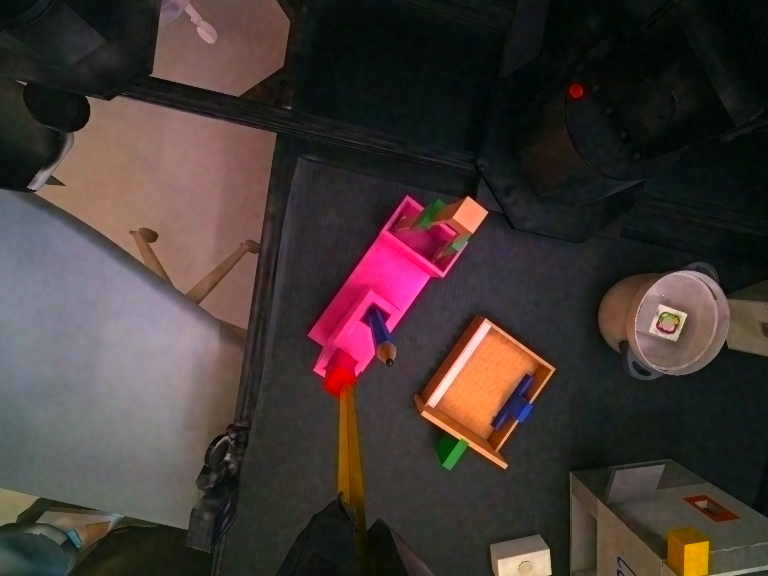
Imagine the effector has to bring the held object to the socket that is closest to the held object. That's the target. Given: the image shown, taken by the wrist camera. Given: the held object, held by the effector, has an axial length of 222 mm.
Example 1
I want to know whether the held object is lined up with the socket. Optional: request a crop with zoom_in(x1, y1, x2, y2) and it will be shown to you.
zoom_in(290, 290, 390, 390)
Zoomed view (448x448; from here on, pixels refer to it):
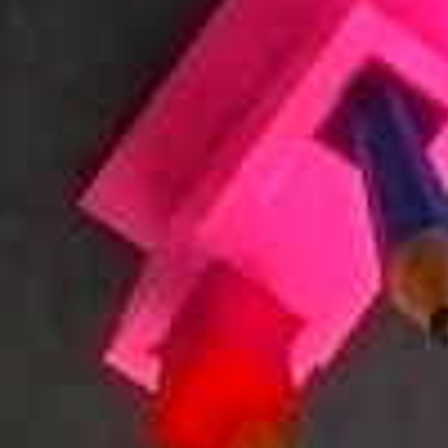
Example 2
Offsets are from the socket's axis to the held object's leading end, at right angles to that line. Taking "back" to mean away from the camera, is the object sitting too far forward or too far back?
too far forward
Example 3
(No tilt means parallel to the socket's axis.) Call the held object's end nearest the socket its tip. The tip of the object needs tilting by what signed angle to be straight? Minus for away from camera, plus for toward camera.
+5°
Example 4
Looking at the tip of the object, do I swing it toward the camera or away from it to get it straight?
Toward
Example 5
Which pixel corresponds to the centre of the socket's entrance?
(228, 335)
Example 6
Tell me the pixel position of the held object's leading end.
(226, 310)
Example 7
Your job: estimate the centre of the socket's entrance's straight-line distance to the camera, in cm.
24.2 cm
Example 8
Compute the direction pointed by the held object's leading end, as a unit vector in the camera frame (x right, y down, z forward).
[-0.15, 0.02, 0.99]
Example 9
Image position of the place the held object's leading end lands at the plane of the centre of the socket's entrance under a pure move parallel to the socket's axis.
(227, 303)
